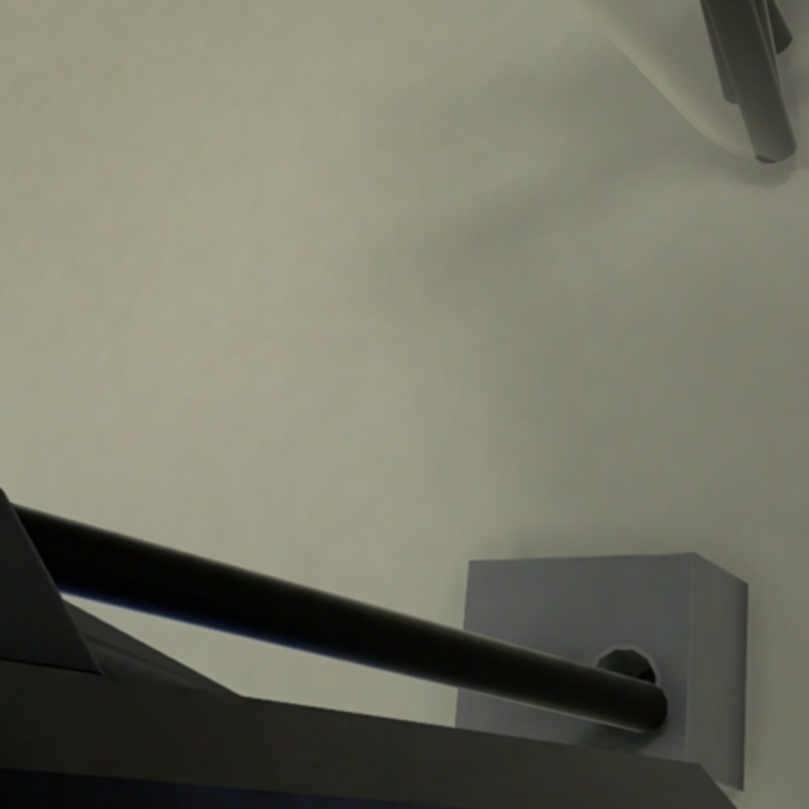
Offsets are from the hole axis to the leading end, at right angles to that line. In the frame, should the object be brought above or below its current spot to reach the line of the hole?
Above
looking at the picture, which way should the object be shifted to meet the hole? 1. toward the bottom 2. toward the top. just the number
2
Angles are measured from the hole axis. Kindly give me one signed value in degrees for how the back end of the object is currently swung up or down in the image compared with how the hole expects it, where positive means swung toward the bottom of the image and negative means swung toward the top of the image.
+4°
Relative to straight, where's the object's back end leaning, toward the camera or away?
It's leaning away from the camera.
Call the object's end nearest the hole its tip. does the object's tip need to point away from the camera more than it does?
yes
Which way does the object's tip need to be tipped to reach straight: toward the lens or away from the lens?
Away from the lens, by 4°.
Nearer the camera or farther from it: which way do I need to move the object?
Farther from it.
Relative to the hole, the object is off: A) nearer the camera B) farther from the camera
A
